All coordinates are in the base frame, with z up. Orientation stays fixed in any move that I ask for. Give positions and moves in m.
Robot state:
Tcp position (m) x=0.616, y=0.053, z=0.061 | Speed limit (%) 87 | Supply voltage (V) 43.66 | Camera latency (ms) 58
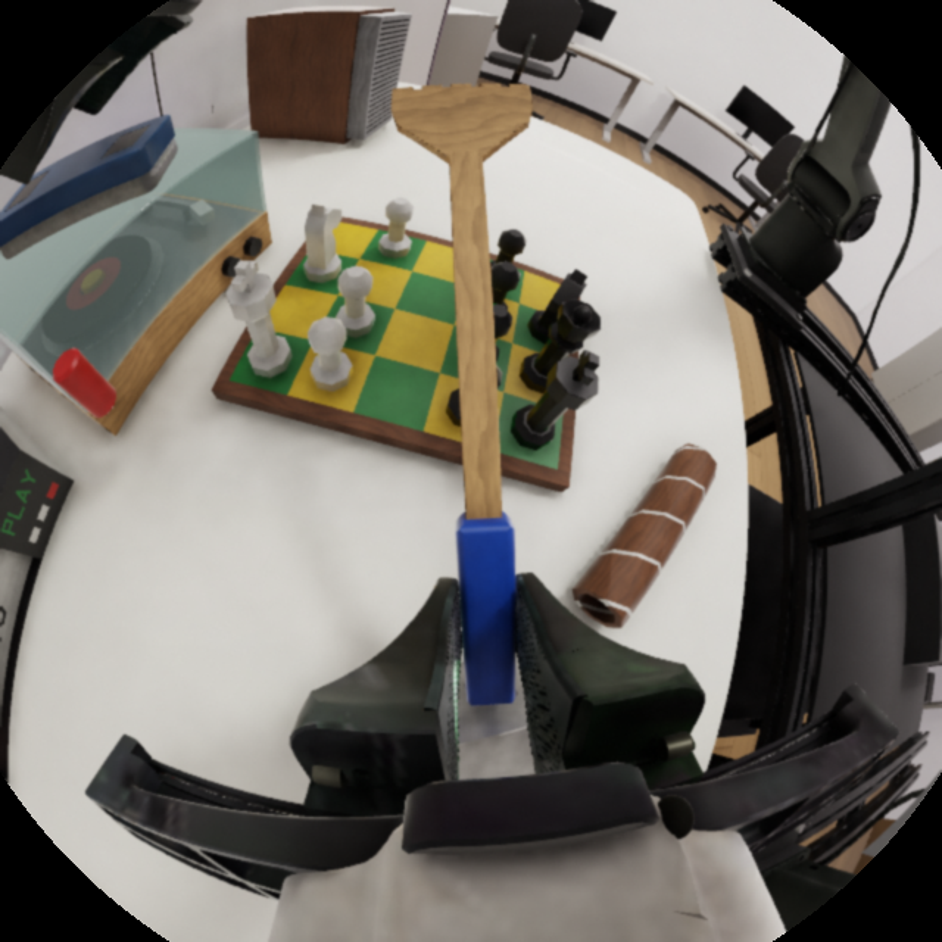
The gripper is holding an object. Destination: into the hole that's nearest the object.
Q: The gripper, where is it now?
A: x=0.616, y=0.053, z=0.061
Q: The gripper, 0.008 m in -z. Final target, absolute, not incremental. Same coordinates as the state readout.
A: x=0.616, y=0.053, z=0.053
